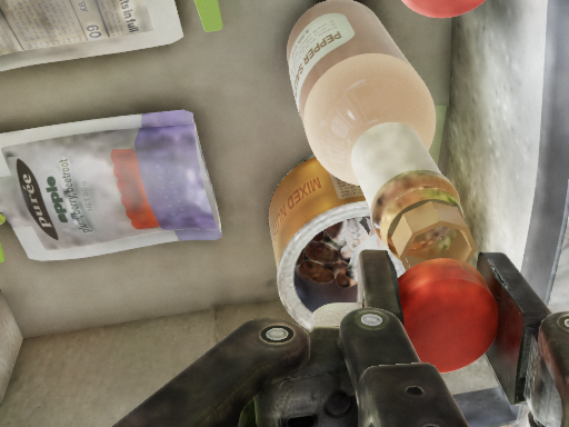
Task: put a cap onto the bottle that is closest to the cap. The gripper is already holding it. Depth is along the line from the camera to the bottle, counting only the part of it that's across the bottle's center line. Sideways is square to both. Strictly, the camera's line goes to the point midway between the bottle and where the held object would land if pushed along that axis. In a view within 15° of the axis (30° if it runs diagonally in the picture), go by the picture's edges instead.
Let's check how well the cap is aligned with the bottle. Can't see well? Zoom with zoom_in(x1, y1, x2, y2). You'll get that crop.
zoom_in(360, 210, 560, 410)
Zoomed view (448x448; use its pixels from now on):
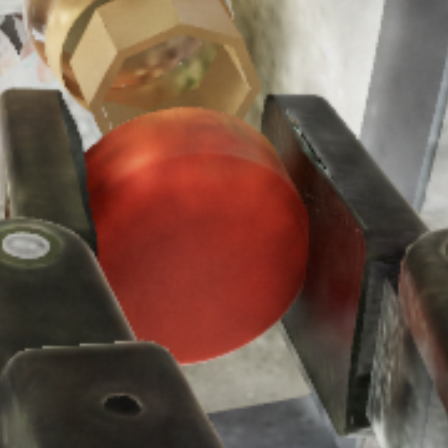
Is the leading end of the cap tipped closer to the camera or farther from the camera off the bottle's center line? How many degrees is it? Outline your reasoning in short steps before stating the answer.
If it were straight, the cap would be seen about 44° from end-on
It's seen about 29° from end-on
Its rear end leans 44 - 29 = 15° closer to the camera, so its leading end points farther from the camera
=> 15° farther
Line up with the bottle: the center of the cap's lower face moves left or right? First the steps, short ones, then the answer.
Leading end at (170, 208), bottle at (176, 96)
Gap along the axis ≈ 16.9 mm
Pushed straight on, it lands at (128, 117)
Its miss has a component of 52.0 px left
Scale that way ≈ 8.41 px/mm
Offset = 52.0 / 8.41 = 6.2 mm
=> Right
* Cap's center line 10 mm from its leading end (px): (191, 250)
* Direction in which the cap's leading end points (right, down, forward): [0.01, -0.31, 0.95]
